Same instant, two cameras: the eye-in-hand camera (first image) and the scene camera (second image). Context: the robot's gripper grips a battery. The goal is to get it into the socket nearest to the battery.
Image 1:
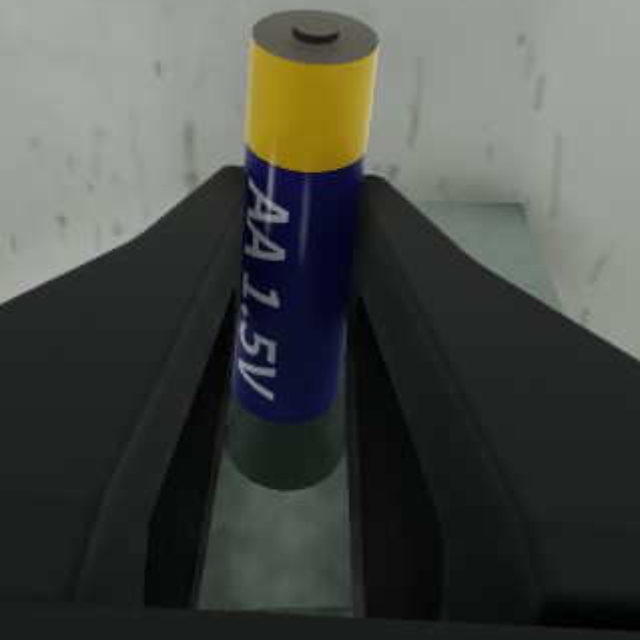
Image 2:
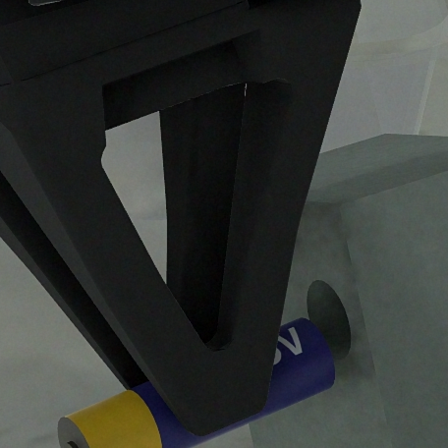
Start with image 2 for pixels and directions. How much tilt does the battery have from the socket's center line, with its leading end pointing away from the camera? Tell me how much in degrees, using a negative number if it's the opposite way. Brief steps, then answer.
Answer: If it were straight, the battery would be seen about 64° from end-on
It's seen about 65° from end-on
Its back end leans 65 - 64 = 1° farther from the camera, so its leading end points closer to the camera
Answer: -1
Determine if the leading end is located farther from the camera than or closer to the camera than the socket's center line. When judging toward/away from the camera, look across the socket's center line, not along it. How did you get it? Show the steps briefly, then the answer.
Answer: Image 2: leading end at (315, 352), socket at (328, 320)
Image 1: leading end at (285, 383), socket at (285, 438)
Let g be the gap along the axis, d the offset away from image 2's camera, and s the offset downward in image 2
s ≈ 4.7 mm
In image 2 it looks 4.1 mm out along the axis: 0.89 g + 0.45 d = 4.1
In image 1 it looks -0.7 mm across the axis (right is positive): 0.93 d - 0.36 s = -0.7
Solving: g = 4.1 mm, d = 1.1 mm
Answer: farther
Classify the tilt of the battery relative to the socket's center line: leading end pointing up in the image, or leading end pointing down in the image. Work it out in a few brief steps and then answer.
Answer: Leading end at (315, 352)
30 mm back along its center line: (169, 414)
If it were straight, that would be at (167, 403)
The difference has a component of 11.8 px down in the image
At about 5.82 px/mm, that's 11.8 / 5.82 = 2.0 mm
Its back end leans asin(2.0 / 30) = 4° that way, so its leading end points up in the image
Answer: up
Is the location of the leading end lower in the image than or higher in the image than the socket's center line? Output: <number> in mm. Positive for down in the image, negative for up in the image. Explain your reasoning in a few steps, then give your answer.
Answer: Leading end at (315, 352), socket at (328, 320)
Gap along the axis ≈ 4.1 mm
Pushed straight in, it lands at (334, 346)
Its miss has a component of 26.9 px down in the image
Scale that way ≈ 5.67 px/mm
Offset = 26.9 / 5.67 = 4.7 mm
Answer: 4.7
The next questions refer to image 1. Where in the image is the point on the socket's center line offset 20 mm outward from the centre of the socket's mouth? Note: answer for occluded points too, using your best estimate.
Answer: (297, 317)
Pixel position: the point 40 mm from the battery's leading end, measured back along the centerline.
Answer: (309, 104)
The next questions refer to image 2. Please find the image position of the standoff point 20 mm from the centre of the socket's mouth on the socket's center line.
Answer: (231, 352)
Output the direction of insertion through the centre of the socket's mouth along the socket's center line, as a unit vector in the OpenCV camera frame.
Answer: [0.86, -0.26, 0.44]
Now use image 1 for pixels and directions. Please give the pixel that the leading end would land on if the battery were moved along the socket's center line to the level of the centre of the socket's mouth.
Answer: (283, 406)
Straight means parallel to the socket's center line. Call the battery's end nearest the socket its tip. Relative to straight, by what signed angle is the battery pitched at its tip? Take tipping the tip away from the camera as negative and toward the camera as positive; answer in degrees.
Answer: +4°
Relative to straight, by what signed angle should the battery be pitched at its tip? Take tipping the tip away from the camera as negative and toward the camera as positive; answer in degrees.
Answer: -4°
